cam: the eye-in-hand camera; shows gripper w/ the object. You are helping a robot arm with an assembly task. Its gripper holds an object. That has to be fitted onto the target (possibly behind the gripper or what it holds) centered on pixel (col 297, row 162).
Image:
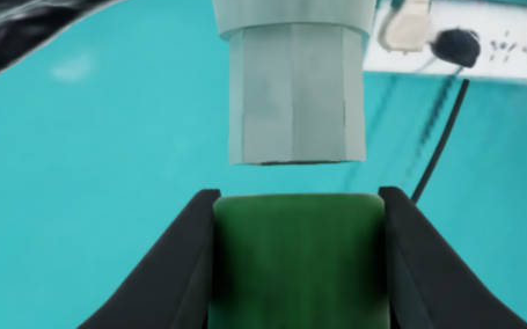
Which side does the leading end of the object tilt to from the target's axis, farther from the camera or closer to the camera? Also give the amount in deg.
2 degrees farther

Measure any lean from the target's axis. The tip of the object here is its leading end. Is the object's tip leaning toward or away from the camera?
It's leaning away from the camera.

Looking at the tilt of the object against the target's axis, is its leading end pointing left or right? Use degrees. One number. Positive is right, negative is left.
1

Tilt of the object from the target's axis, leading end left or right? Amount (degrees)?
1 degree right

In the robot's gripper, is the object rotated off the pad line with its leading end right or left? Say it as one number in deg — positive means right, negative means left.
0

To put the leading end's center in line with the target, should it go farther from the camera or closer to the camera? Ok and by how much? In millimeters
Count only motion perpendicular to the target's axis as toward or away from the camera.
Unclear from this view: probably between 9.0 mm closer and 10.0 mm farther. A closer look or another angle would help.

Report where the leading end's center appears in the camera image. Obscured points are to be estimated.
[298, 194]

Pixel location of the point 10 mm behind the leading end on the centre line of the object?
[299, 275]

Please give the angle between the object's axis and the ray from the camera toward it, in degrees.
89

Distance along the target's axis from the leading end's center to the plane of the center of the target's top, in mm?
4.0 mm

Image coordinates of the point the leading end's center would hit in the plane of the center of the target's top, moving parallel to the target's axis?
[298, 163]

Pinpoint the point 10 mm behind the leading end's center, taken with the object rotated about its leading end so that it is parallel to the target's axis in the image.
[299, 275]

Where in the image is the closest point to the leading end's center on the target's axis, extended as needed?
[297, 194]

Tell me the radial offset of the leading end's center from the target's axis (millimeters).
1.9
